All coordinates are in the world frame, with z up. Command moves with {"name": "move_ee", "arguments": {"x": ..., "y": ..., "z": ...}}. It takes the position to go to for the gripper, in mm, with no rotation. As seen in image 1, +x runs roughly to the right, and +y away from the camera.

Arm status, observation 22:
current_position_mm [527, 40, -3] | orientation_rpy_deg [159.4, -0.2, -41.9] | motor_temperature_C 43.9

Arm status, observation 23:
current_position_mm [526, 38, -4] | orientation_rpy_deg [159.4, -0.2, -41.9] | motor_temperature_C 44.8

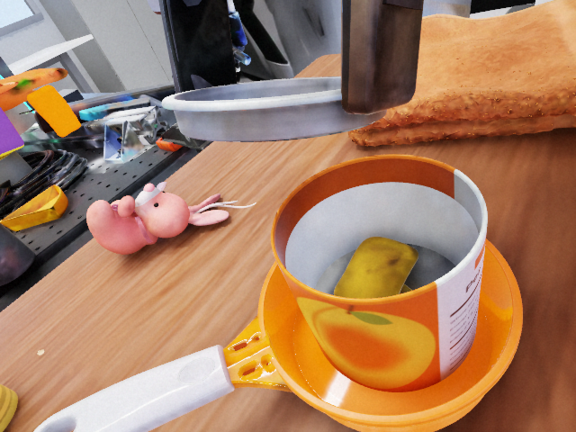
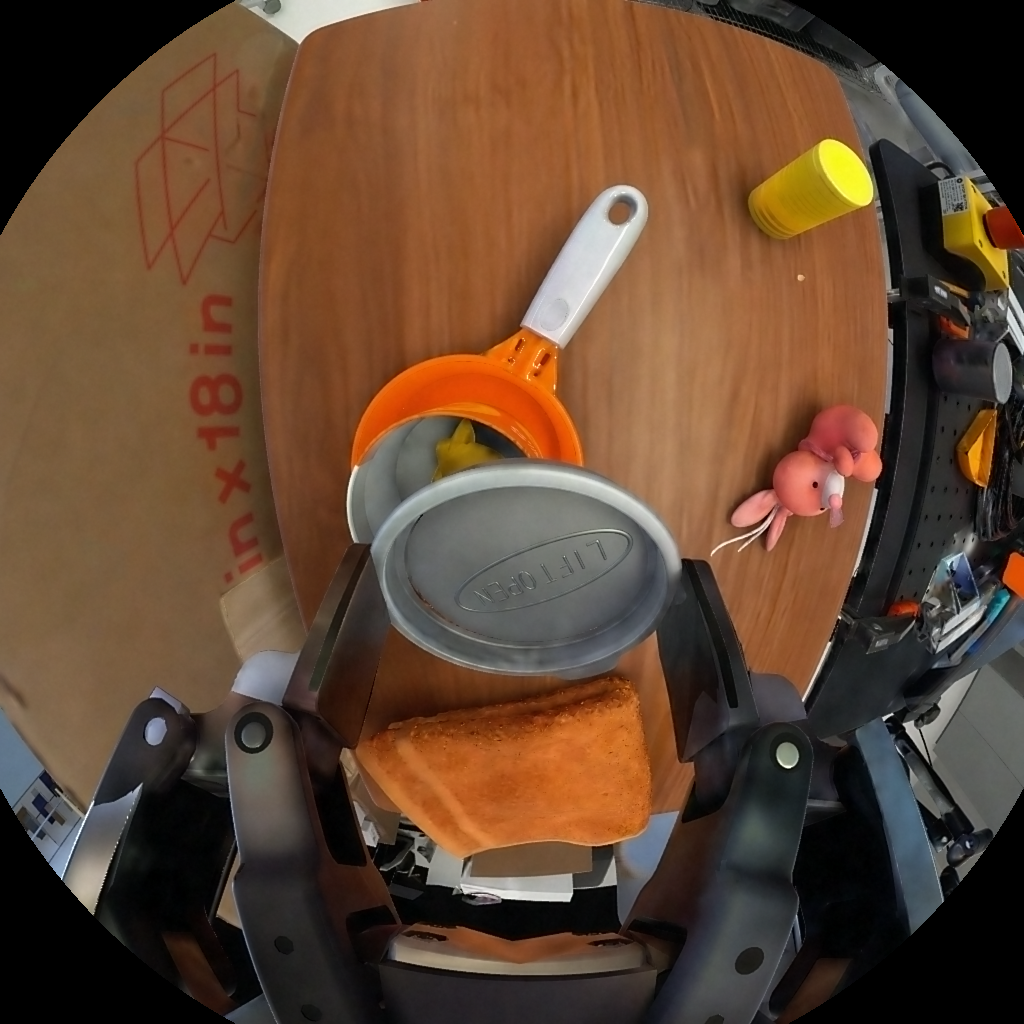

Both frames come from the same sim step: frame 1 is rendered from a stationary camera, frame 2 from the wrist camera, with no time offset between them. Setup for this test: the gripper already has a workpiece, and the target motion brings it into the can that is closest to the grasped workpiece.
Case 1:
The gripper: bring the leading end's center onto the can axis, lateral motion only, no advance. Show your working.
Now at [526, 38, -4]
Move by [18, -16, 0]
x: 526 + 18 = 544
y: 38 - 16 = 22
z: -4 + 0 = -4
=> {"name": "move_ee", "arguments": {"x": 544, "y": 22, "z": -4}}
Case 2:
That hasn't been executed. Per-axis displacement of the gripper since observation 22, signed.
[-1, -2, -1]
